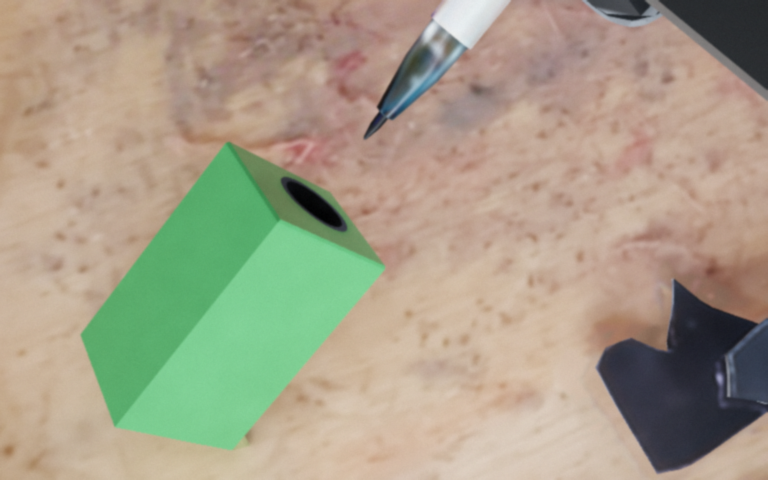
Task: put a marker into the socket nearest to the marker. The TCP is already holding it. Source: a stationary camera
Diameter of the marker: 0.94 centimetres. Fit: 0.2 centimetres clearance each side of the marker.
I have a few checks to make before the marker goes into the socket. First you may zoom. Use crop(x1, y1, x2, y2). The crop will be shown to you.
crop(180, 0, 520, 340)
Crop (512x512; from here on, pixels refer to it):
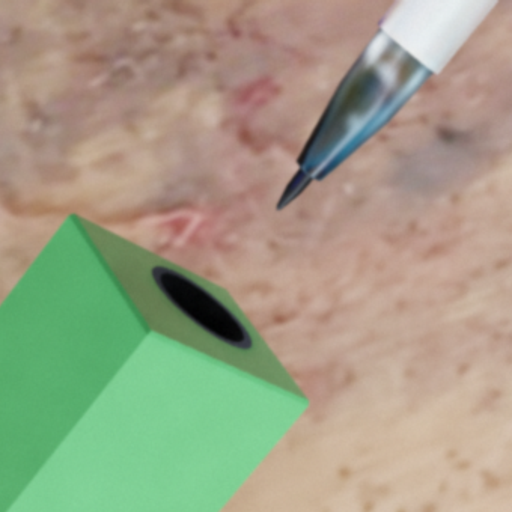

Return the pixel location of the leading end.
(276, 210)

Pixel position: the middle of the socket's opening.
(202, 307)

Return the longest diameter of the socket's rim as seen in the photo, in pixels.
105 px

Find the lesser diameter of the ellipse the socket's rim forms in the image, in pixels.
27 px

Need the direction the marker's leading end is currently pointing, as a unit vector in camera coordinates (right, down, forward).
[-0.63, 0.74, 0.23]

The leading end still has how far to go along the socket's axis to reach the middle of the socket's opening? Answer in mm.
16.4 mm

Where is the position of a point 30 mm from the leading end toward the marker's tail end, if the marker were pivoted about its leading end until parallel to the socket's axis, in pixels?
(433, 15)

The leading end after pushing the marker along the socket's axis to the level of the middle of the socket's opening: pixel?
(196, 311)

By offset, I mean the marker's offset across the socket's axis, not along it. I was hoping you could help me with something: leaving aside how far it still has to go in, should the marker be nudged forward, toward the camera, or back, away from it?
back

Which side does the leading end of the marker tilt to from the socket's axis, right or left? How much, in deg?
0°

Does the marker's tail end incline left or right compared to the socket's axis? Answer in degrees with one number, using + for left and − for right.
0
